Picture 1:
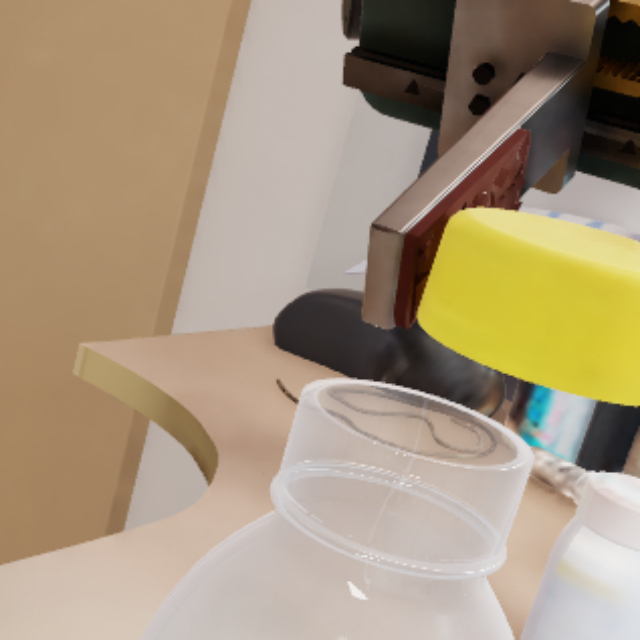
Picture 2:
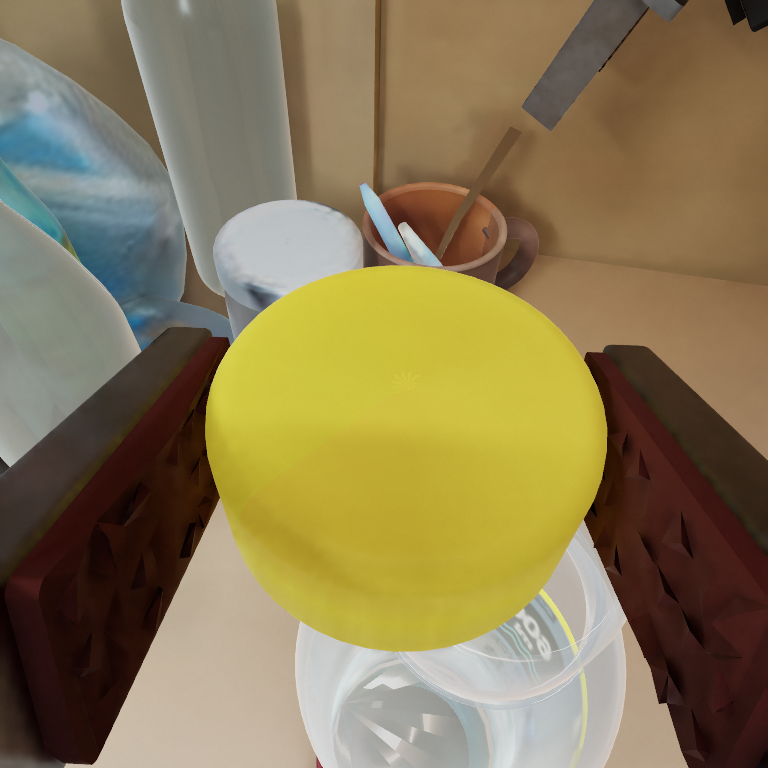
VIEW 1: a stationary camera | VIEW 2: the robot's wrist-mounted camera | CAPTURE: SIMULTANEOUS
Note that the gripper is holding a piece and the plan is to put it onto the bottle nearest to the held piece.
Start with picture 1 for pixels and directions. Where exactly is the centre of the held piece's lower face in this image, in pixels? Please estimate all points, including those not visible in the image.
[550, 354]

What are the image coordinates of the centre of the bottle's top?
[416, 422]

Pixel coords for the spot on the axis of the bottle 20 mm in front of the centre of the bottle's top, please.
[454, 301]

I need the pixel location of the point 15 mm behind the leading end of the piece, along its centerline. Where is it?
[584, 257]

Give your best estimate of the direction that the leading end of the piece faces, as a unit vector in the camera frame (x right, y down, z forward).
[-0.21, 0.92, 0.32]

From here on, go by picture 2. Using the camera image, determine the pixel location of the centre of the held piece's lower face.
[399, 475]

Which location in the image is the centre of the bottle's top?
[506, 536]

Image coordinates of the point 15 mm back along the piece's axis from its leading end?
[406, 398]

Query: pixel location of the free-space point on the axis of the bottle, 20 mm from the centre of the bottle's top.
[538, 464]

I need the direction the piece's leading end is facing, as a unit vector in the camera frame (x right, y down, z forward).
[-0.02, 0.63, 0.78]

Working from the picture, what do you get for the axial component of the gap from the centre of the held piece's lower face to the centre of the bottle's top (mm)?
17.1 mm

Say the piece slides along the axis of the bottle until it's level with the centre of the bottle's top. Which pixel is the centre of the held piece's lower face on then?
[394, 535]

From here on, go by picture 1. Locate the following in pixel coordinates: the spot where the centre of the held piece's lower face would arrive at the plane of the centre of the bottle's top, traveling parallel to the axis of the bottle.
[514, 460]
